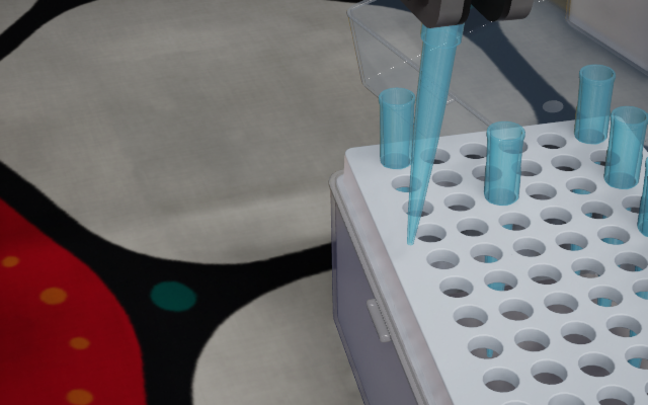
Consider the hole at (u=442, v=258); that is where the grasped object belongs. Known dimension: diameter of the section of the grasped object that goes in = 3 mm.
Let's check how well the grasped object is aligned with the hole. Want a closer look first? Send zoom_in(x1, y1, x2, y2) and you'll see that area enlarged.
zoom_in(310, 120, 510, 320)
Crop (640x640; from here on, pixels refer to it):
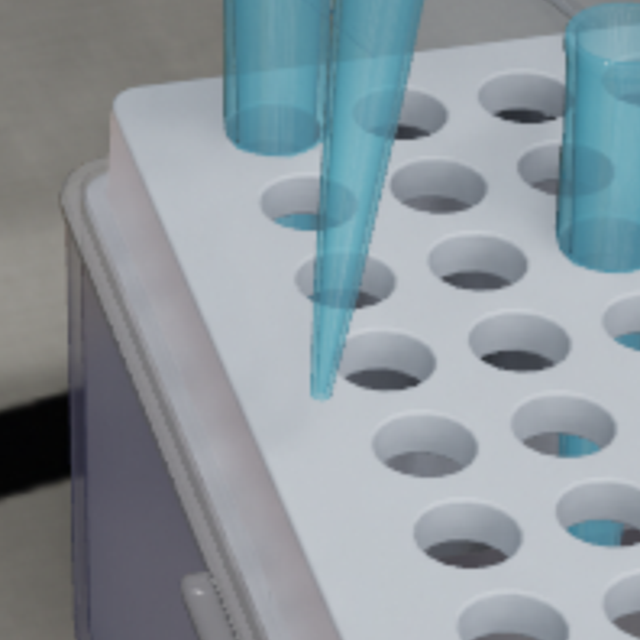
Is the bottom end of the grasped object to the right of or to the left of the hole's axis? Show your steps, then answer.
Lower end at (320, 395), hole at (424, 443)
Gap along the axis ≈ 7.3 mm
Pushed straight in, it lands at (316, 476)
Its miss has a component of 106.1 px to the left
Scale that way ≈ 13.83 px/mm
Offset = 106.1 / 13.83 = 7.7 mm
Answer: left
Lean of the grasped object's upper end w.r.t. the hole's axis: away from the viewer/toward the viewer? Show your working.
If it were straight, the grasped object would be seen about 53° from end-on
It's seen about 56° from end-on
Its upper end leans 56 - 53 = 3° away from the viewer, so its lower end points toward the viewer
Answer: away
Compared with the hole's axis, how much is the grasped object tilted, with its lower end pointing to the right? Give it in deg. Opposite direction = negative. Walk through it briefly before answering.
Lower end at (320, 395)
20 mm back along its center line: (355, 157)
If it were straight, that would be at (331, 161)
The difference has a component of 24.1 px to the right
At about 14.58 px/mm, that's 24.1 / 14.58 = 1.7 mm
Its upper end leans asin(1.7 / 20) = 5° that way, so its lower end points to the left
Answer: -5
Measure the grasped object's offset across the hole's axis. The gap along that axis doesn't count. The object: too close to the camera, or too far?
Too close
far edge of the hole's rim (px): (426, 411)
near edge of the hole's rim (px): (423, 475)
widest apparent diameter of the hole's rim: 104 px
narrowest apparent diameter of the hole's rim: 63 px
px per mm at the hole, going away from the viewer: 8.4
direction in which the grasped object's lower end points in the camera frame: [-0.09, 0.83, 0.55]
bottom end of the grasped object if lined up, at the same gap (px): (429, 363)
